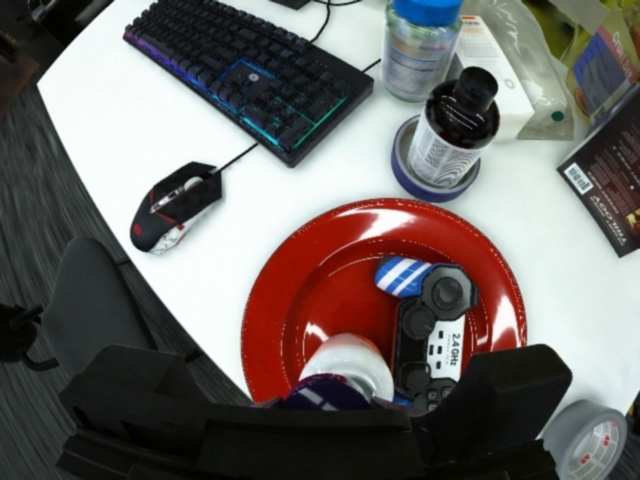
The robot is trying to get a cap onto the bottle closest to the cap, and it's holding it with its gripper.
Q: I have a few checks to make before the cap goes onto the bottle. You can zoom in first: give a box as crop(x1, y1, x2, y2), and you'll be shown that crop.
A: crop(240, 280, 440, 480)
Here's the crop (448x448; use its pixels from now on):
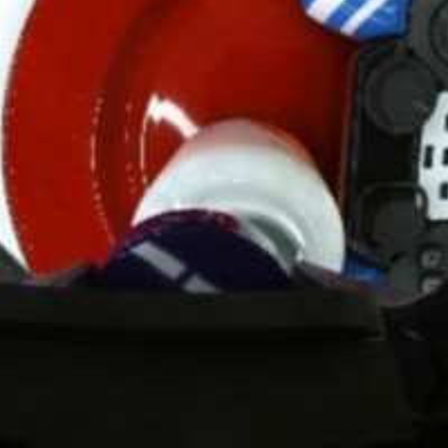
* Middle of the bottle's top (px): (233, 281)
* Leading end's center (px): (192, 300)
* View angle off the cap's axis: 22 deg
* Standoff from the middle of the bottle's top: 13 mm
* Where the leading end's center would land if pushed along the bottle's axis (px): (197, 283)

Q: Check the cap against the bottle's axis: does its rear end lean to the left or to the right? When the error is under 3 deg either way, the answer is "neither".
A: Right

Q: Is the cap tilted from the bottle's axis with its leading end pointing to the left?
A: Yes
